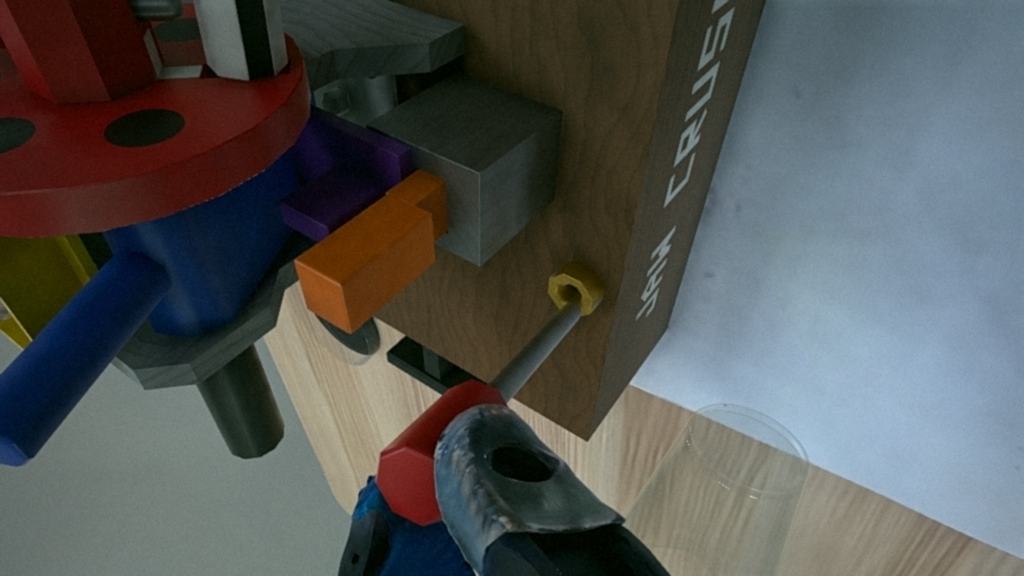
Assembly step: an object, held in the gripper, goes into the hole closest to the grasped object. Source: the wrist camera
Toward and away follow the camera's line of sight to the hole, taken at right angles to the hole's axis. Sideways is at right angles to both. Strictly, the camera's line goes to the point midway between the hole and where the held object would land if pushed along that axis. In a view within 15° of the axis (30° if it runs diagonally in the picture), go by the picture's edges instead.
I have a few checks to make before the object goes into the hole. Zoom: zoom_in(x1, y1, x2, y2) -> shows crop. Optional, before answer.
zoom_in(510, 250, 650, 390)
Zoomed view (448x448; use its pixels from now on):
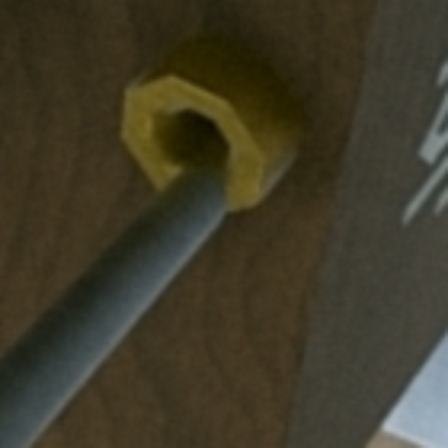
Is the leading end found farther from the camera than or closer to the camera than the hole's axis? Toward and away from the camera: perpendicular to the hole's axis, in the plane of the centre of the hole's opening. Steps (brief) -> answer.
Leading end at (216, 177), hole at (190, 147)
Gap along the axis ≈ 2.9 mm
Pushed straight in, it lands at (231, 159)
Its miss has a component of 18.7 px closer to the camera
Scale that way ≈ 6.58 px/mm
Offset = 18.7 / 6.58 = 2.8 mm
So: Closer
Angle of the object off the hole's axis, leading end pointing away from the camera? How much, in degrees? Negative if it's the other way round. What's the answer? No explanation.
+26
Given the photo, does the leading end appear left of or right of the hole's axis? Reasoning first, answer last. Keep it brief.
Leading end at (216, 177), hole at (190, 147)
Gap along the axis ≈ 2.9 mm
Pushed straight in, it lands at (231, 159)
Its miss has a component of 38.9 px right
Scale that way ≈ 10.17 px/mm
Offset = 38.9 / 10.17 = 3.8 mm
So: Right
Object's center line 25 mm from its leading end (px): (137, 264)
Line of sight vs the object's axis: 24°
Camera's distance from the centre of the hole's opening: 20.3 cm
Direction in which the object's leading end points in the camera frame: [0.37, -0.28, 0.89]
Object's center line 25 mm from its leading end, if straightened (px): (75, 337)
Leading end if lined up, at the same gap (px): (174, 164)
